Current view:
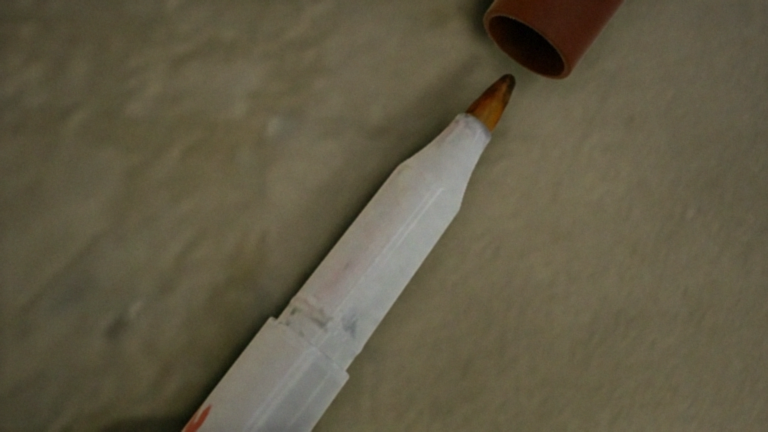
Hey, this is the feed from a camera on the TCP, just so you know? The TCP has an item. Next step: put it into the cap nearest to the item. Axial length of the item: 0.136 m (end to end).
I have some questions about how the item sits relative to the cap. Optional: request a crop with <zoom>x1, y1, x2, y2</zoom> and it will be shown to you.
<zoom>290, 0, 640, 350</zoom>
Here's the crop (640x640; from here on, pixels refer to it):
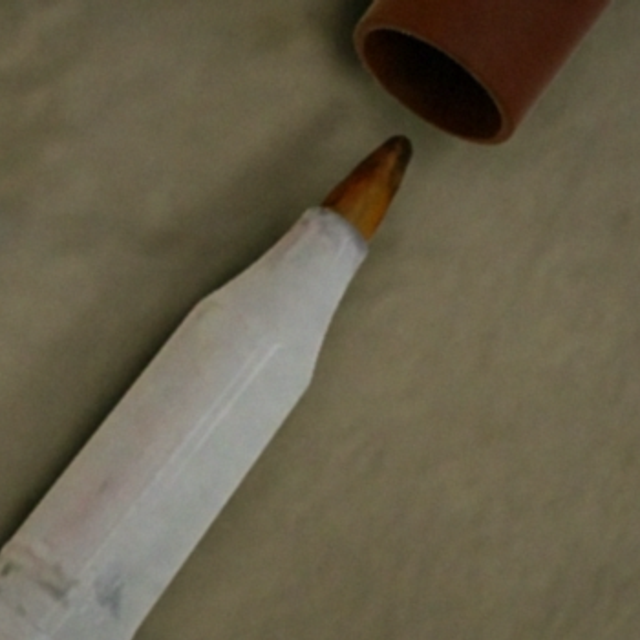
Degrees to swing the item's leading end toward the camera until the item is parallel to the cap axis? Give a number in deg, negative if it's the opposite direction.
5.0
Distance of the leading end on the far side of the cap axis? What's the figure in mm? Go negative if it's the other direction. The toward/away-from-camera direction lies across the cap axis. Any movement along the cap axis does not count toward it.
5.3
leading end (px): (406, 139)
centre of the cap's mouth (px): (431, 85)
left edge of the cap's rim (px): (364, 36)
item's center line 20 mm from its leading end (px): (211, 399)
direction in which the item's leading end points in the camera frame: [0.59, -0.78, 0.23]
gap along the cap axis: 1.5 mm
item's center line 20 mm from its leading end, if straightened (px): (209, 406)
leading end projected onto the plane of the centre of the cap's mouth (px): (420, 119)
